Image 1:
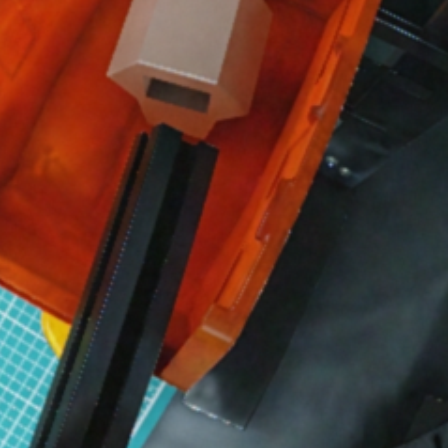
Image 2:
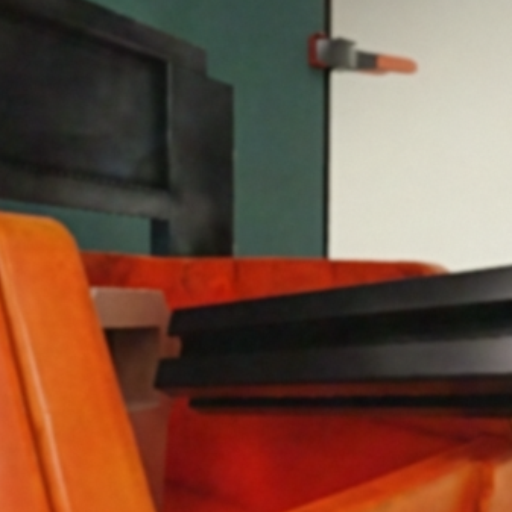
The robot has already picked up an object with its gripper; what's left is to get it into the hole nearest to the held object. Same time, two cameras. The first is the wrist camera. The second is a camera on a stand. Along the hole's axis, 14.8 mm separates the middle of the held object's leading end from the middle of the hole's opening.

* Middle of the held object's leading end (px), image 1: (176, 142)
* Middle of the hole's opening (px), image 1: (176, 95)
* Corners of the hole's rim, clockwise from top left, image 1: (142, 74), (211, 93), (207, 114), (145, 96)
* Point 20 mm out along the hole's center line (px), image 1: (157, 156)
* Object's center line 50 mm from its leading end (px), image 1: (125, 305)
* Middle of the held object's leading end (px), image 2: (188, 362)
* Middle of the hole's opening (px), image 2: (131, 369)
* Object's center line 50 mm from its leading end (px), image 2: (395, 351)
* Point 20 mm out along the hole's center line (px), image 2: (194, 375)
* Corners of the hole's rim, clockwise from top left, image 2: (99, 327), (160, 325), (159, 406), (98, 417)
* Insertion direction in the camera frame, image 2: [-0.80, -0.02, 0.60]
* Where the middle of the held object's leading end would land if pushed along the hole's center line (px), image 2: (143, 359)
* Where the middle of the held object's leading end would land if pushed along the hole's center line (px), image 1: (190, 96)

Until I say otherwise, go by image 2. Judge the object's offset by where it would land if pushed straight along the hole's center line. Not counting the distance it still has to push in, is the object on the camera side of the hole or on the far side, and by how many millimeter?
On the far side, 4 mm.

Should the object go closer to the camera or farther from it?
Closer

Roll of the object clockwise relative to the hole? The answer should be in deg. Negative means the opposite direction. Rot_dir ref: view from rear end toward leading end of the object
+27

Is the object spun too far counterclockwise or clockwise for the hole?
Clockwise

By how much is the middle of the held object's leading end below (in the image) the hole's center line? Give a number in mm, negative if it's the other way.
-3

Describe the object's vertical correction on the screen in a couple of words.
Move it down

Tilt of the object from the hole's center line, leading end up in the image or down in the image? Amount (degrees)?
Down, 6°

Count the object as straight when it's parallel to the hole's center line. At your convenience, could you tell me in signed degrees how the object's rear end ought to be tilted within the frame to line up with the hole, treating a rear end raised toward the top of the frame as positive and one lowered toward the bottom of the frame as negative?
-6°
